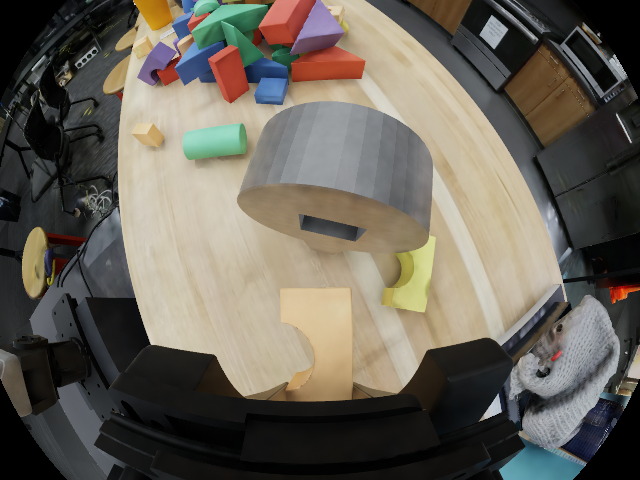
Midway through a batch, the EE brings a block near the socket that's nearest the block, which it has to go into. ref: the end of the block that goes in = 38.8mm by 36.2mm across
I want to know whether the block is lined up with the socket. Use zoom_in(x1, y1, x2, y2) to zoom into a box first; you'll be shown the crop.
zoom_in(160, 160, 430, 430)
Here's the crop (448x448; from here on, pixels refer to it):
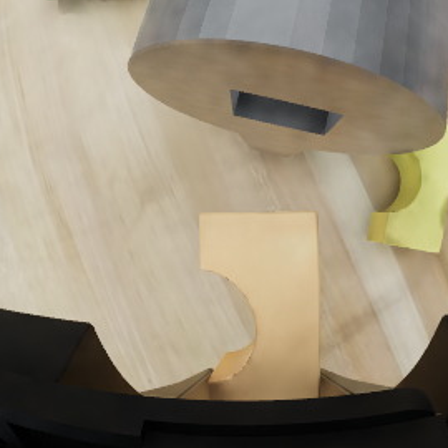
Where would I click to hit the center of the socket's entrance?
(282, 115)
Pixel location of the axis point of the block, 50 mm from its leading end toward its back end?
(264, 345)
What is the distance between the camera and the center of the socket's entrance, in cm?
15.0 cm
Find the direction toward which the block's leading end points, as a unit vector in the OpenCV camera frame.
[-0.02, -0.98, 0.21]
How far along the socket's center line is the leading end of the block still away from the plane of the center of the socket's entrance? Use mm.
37.0 mm
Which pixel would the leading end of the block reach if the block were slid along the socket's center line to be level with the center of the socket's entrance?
(283, 114)
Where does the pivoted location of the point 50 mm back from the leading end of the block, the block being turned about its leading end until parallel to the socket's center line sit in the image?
(232, 342)
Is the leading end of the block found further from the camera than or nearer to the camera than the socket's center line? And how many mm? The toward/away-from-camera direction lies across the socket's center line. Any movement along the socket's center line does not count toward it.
Unclear from this view: somewhere between 6.0 mm nearer and 5.0 mm further. I'd look again from closer, or from another side.
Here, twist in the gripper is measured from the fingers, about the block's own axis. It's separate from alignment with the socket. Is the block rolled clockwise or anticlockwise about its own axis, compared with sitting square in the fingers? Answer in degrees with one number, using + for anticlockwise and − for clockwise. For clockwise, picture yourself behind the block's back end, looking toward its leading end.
6
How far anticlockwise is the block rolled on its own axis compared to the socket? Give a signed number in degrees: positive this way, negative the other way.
7
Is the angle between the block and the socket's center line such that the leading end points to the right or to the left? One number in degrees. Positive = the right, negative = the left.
-13
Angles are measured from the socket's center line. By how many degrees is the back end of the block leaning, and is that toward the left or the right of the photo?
13°, toward the right.
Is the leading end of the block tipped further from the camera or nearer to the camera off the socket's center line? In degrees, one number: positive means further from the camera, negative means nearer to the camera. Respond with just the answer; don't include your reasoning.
0
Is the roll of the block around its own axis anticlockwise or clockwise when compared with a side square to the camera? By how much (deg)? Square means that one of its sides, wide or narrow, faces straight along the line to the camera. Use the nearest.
anticlockwise, 5°
